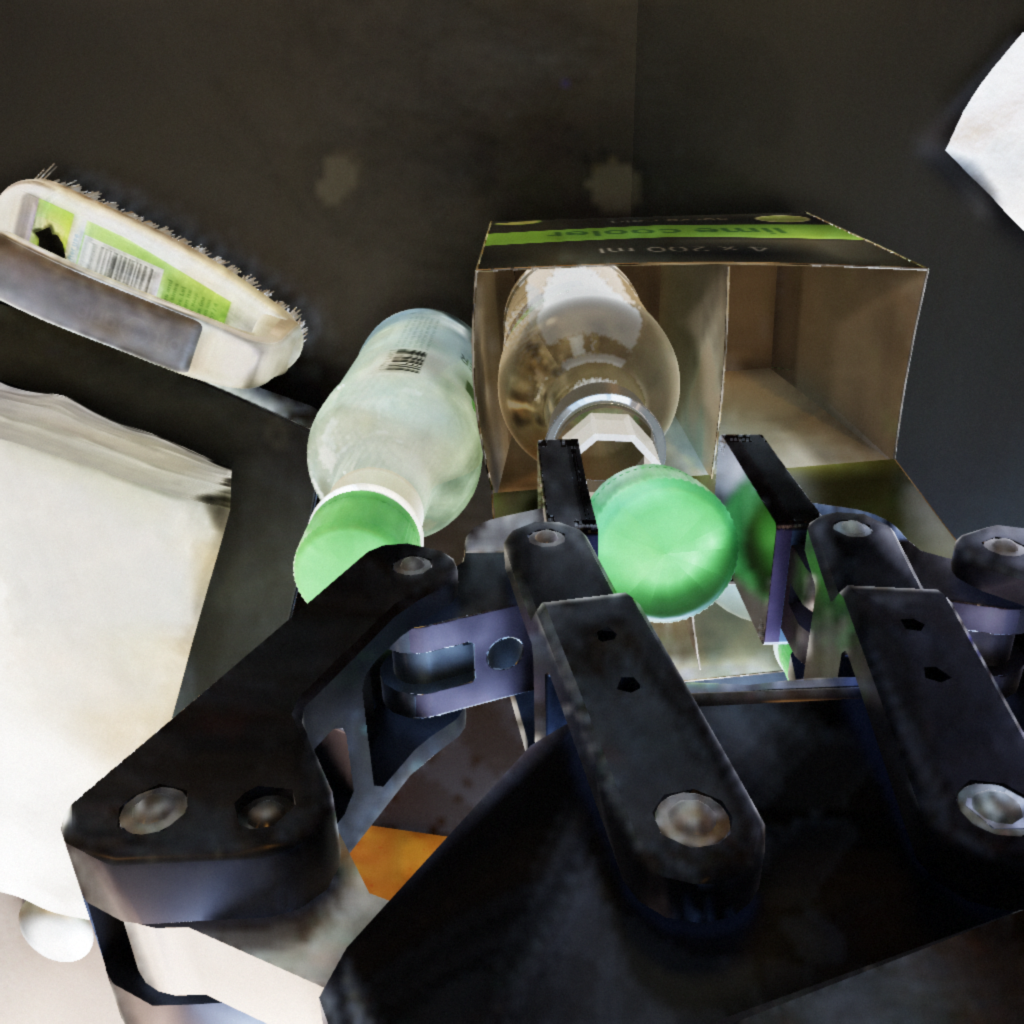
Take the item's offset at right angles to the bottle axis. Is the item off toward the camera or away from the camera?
away from the camera
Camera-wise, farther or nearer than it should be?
Farther
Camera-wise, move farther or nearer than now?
Nearer
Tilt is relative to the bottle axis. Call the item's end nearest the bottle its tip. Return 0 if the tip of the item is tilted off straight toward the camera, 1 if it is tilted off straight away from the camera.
1
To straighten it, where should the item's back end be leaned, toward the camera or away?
It should be leaned away from the camera.
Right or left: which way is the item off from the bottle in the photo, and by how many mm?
Right, 4.4 mm
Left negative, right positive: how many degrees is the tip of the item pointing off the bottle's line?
-5°
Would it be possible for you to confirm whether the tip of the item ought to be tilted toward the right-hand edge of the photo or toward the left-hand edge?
It ought to be tilted toward the right-hand edge.
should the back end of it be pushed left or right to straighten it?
left
